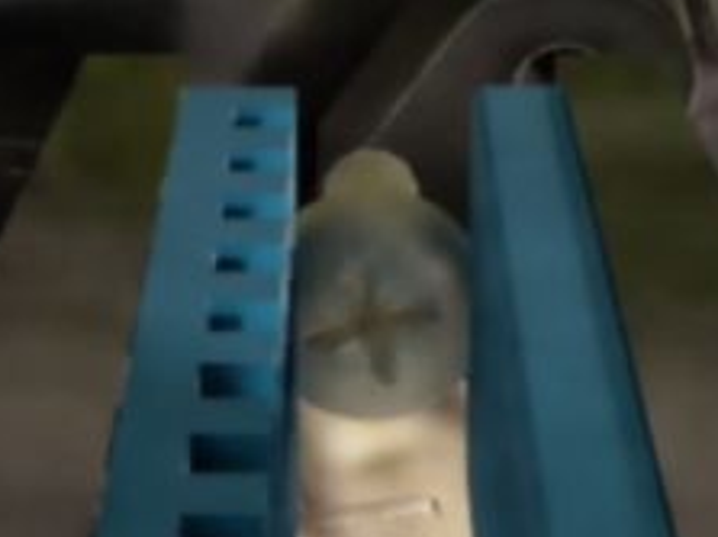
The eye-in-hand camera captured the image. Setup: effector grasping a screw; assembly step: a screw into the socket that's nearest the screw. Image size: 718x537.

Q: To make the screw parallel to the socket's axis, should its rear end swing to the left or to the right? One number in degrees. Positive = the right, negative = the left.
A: -1
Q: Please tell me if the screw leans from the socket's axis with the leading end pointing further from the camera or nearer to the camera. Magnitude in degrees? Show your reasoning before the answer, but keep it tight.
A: If it were straight, the screw would be seen about 34° from end-on
It's seen about 18° from end-on
Its rear end leans 34 - 18 = 16° nearer to the camera, so its leading end points further from the camera
Answer: further, 16 degrees
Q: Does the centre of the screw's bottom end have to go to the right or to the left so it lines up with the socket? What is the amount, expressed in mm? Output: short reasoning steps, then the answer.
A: Leading end at [370, 191], socket at [564, 89]
Gap along the axis ≈ 7.9 mm
Pushed straight in, it lands at [369, 91]
Its miss has a component of 194.9 px to the left
Scale that way ≈ 22.61 px/mm
Offset = 194.9 / 22.61 = 8.6 mm
Answer: right, 8.6 mm
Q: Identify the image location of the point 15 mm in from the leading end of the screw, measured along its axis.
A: [371, 322]
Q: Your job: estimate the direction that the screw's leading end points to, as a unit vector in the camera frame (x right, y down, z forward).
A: [0.01, -0.32, 0.95]
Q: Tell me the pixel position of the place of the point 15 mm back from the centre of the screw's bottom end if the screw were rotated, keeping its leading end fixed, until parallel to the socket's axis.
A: [372, 420]
